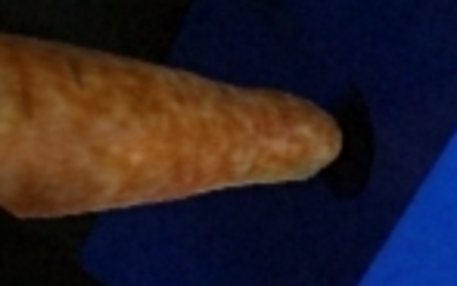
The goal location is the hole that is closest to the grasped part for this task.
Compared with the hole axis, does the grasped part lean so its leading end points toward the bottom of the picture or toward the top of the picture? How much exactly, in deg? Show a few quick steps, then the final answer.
Leading end at (338, 138)
30 mm back along its center line: (90, 132)
If it were straight, that would be at (79, 134)
The difference has a component of 2.2 px toward the top of the picture
At about 9.57 px/mm, that's 2.2 / 9.57 = 0.2 mm
Its tail end leans asin(0.2 / 30) = 0° that way
=> 0°
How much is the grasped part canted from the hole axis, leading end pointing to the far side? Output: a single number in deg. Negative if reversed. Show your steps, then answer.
If it were straight, the grasped part would be seen about 62° from end-on
It's seen about 56° from end-on
Its tail end leans 62 - 56 = 6° to the near side, so its leading end points to the far side
=> +6
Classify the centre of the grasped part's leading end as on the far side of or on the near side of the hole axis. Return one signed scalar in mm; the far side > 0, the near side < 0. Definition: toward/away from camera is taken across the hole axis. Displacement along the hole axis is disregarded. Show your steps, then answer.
Leading end at (338, 138), hole at (342, 138)
Gap along the axis ≈ 1.4 mm
Pushed straight in, it lands at (350, 138)
Its miss has a component of 7.6 px to the near side
Scale that way ≈ 4.49 px/mm
Offset = 7.6 / 4.49 = 1.7 mm
=> -1.7
